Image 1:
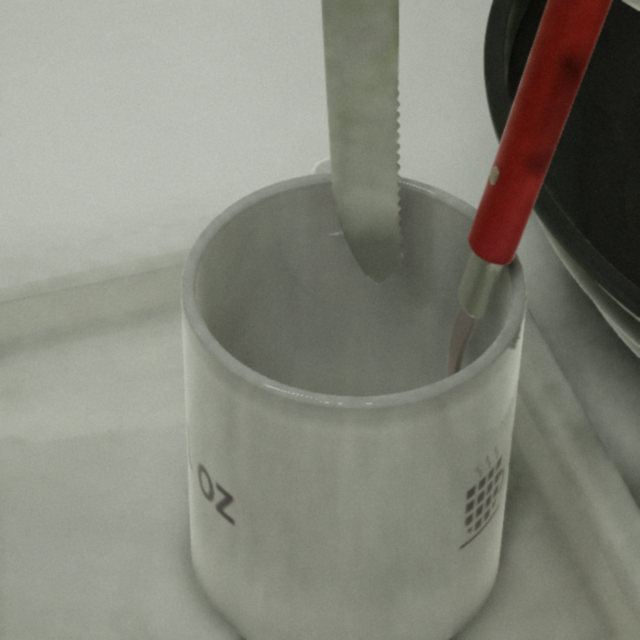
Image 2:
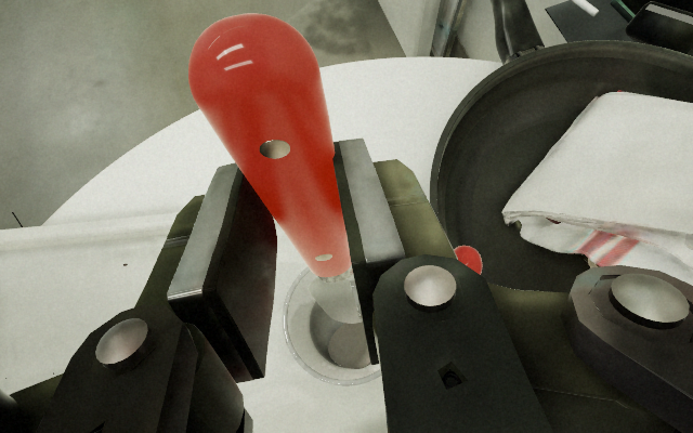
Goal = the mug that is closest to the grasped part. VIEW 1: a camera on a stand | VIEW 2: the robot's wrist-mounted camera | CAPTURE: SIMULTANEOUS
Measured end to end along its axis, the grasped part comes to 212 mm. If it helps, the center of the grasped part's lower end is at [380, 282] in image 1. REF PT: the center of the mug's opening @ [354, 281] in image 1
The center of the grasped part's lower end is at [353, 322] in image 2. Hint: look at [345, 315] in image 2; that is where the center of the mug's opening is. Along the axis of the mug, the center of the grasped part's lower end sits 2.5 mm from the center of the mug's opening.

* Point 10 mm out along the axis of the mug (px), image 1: [355, 249]
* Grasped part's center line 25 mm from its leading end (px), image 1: [377, 195]
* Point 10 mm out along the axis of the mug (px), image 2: [344, 314]
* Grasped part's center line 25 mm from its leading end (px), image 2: [350, 315]
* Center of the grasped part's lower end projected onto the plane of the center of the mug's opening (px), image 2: [354, 322]
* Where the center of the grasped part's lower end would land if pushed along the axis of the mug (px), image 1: [379, 290]

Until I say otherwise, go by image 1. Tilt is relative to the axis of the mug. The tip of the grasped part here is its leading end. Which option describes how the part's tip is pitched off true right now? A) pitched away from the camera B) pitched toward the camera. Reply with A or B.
B

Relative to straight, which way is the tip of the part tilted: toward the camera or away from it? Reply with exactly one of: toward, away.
toward

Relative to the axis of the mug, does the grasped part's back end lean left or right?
Left

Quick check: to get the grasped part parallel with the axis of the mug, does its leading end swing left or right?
Left

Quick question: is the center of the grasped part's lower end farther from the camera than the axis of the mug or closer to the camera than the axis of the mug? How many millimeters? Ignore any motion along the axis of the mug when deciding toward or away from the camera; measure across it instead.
2.8 mm closer

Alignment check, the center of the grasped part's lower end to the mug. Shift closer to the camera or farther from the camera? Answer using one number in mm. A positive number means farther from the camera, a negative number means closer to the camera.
2.8

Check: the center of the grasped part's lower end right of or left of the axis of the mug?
Right

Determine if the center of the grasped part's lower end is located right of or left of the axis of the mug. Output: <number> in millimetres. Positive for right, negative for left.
6.1

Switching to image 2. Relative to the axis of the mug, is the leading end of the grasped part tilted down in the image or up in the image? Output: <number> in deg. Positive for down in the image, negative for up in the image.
6

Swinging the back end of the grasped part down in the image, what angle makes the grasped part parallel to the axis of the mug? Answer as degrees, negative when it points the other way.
6
